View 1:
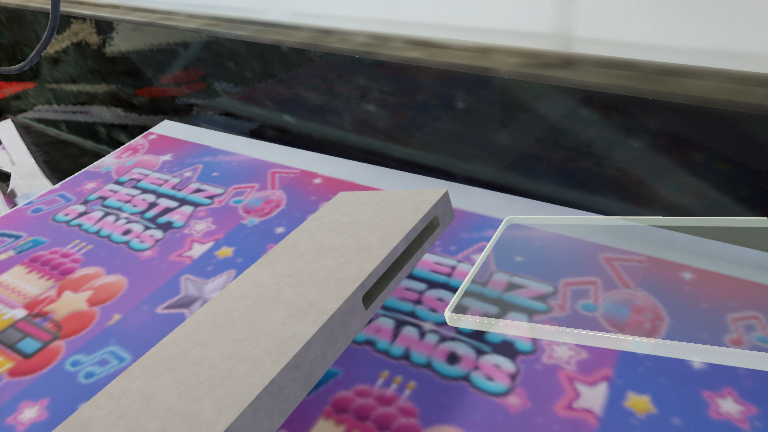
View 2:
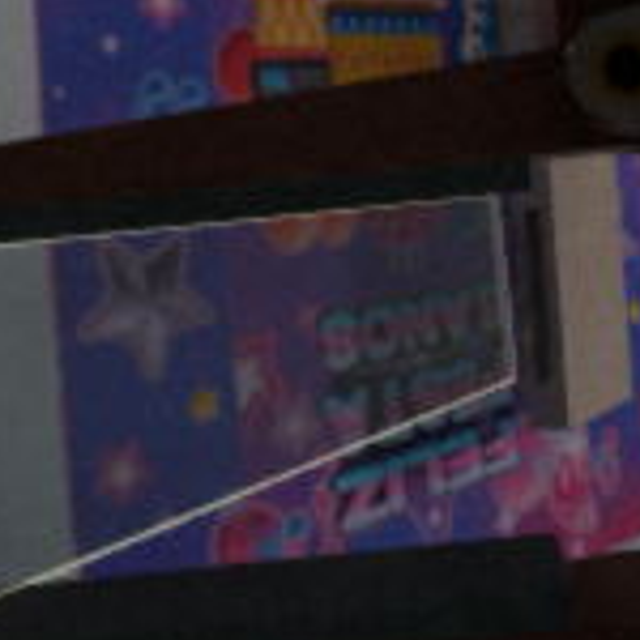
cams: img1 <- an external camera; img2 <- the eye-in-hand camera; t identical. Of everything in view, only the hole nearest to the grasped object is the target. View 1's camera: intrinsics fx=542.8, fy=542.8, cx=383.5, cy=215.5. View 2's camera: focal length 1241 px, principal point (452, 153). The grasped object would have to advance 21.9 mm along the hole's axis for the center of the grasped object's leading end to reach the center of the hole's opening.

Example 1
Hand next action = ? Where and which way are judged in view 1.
Shift the grasped object 5 mm further from the camera. Then push it straight in.
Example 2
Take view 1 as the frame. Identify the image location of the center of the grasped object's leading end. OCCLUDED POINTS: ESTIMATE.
(477, 264)
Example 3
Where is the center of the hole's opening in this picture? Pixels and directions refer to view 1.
(404, 258)
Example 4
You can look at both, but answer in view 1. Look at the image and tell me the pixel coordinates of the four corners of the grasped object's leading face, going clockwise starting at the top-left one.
(505, 214), (507, 223), (443, 324), (439, 314)
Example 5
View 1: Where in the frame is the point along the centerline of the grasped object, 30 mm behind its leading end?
(633, 274)
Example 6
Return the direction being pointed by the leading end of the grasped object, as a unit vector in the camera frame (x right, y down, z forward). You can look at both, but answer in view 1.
[-0.81, -0.01, 0.59]
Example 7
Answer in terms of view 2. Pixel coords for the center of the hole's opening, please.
(538, 297)
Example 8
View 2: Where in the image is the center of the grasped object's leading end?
(503, 285)
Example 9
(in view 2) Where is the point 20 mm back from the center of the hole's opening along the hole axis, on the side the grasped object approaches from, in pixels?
(495, 308)
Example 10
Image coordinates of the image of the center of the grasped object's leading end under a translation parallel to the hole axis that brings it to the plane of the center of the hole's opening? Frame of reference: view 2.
(549, 275)
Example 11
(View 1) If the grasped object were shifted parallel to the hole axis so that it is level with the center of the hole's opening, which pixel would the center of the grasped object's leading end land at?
(391, 258)
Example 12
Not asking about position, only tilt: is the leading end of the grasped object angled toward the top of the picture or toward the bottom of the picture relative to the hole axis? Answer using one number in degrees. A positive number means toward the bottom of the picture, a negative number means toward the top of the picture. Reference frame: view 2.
-1
